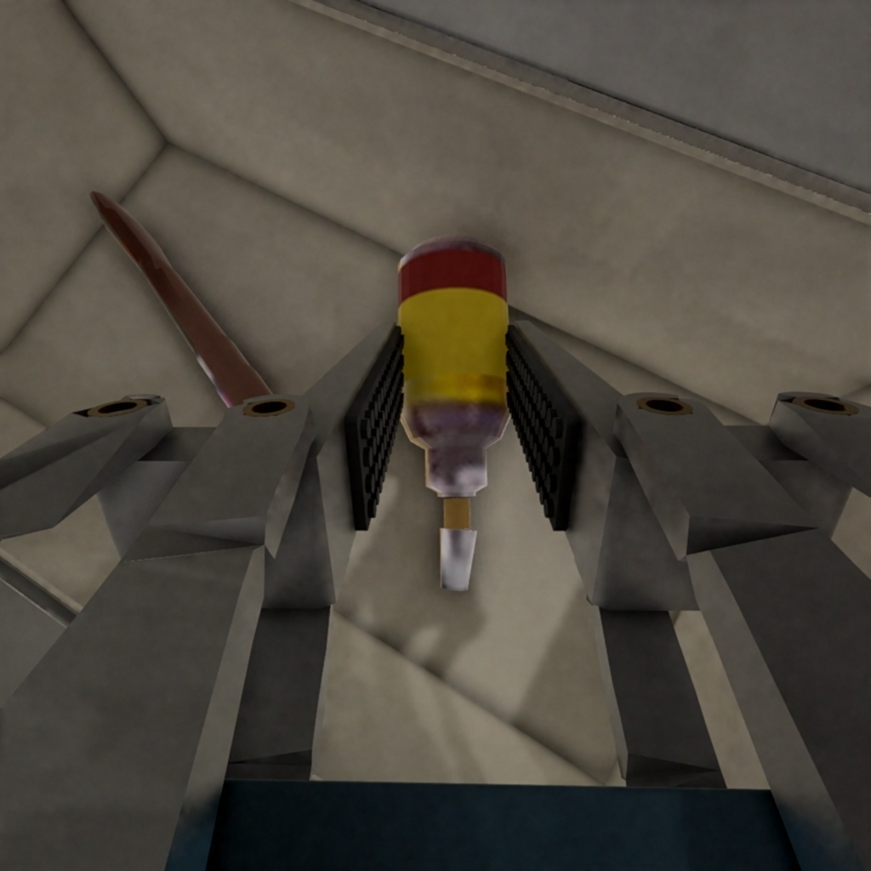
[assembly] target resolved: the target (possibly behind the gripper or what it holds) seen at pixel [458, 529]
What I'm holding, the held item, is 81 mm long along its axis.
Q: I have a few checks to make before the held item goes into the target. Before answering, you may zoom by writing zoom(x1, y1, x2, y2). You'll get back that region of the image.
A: zoom(400, 400, 550, 550)
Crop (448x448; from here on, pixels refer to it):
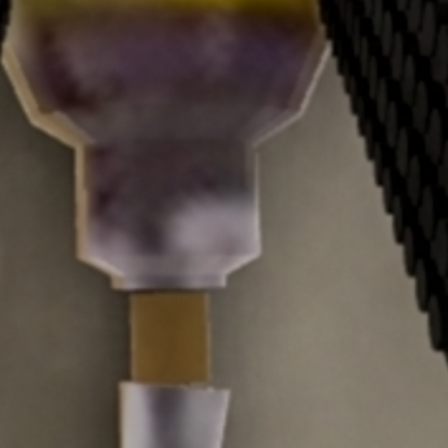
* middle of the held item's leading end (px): (171, 381)
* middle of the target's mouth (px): (174, 386)
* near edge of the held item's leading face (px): (171, 384)
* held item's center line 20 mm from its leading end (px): (167, 171)
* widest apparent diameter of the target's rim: 89 px
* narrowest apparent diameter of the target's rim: 2 px
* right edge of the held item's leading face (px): (210, 380)
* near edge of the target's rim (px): (174, 387)
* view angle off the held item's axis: 85°
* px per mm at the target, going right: 10.3
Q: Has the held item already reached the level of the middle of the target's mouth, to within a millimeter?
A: yes
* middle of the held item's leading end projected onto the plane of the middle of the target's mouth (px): (170, 387)
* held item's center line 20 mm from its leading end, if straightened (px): (187, 173)
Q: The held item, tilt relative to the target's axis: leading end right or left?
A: right
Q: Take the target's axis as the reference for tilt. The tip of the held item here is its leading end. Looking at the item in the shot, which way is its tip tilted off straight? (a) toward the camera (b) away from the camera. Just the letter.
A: b
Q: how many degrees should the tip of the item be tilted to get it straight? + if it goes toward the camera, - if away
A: +4°
